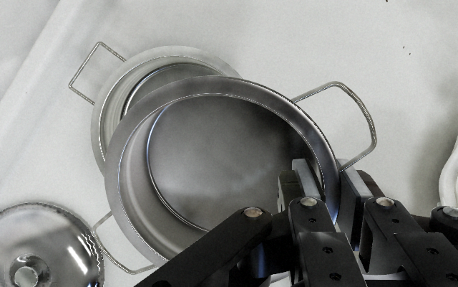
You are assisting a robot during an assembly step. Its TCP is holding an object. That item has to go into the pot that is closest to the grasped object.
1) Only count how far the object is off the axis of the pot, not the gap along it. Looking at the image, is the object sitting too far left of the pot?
No

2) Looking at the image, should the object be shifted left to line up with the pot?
Yes

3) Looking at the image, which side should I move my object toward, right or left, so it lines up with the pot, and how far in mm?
Left, 31.9 mm

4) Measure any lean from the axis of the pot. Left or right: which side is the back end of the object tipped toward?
Left

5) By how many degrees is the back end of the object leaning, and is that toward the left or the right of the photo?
4°, toward the left.

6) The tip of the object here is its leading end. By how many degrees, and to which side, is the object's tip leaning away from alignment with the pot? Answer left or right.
4 degrees, right

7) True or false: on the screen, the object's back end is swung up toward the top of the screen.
False

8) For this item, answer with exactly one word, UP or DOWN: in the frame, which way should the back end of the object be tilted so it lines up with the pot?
UP

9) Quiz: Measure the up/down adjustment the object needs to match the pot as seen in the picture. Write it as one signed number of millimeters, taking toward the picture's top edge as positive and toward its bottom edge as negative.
+11.3 mm

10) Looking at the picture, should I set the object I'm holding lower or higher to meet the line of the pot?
higher

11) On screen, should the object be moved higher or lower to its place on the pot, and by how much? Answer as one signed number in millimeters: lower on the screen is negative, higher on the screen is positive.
+11.3 mm
